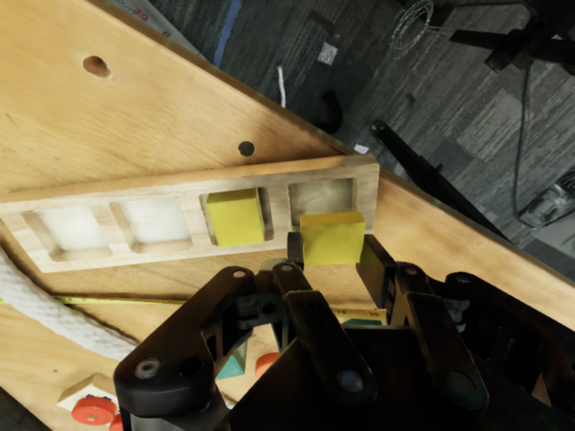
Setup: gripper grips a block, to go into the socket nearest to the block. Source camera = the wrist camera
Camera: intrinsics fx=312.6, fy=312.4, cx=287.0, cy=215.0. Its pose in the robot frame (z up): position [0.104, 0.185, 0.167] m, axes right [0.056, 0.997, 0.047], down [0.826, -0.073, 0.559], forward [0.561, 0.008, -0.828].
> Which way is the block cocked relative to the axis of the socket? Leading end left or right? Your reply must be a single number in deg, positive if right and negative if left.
1
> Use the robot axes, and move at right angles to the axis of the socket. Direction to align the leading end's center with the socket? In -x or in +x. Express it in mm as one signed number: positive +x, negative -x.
-2.3
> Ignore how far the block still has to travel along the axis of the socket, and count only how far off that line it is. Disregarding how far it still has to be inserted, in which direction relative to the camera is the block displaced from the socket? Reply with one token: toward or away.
away
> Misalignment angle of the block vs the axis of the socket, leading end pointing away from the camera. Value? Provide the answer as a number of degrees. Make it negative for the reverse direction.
2
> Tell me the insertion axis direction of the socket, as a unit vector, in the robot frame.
[0.00, 0.00, -1.00]
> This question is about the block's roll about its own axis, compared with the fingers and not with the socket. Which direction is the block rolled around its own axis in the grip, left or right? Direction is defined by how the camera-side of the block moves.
left
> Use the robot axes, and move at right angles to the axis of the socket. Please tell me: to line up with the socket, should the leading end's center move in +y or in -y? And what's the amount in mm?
-y, 0.6 mm
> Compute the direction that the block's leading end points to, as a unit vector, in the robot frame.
[0.04, 0.03, -1.00]
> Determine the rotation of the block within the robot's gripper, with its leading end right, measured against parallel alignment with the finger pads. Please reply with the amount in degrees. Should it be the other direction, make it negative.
0
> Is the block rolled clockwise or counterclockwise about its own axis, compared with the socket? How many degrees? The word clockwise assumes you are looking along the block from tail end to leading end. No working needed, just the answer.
clockwise, 1°
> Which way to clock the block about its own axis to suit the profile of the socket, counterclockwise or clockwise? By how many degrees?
counterclockwise, 1°
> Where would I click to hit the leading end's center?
[329, 233]
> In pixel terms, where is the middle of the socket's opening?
[323, 209]
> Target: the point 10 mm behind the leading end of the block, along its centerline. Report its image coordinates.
[332, 244]
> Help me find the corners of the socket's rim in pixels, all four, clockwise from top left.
[287, 183], [357, 176], [355, 231], [292, 238]
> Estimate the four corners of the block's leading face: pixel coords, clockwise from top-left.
[298, 214], [361, 210], [358, 250], [300, 254]
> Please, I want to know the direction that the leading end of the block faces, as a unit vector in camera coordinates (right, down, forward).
[-0.02, -0.53, 0.85]
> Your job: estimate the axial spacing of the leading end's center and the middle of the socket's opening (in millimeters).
20.6 mm
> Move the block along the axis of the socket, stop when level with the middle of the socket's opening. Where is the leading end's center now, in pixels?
[324, 212]
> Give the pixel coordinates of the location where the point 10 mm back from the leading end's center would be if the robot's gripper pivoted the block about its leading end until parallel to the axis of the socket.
[332, 245]
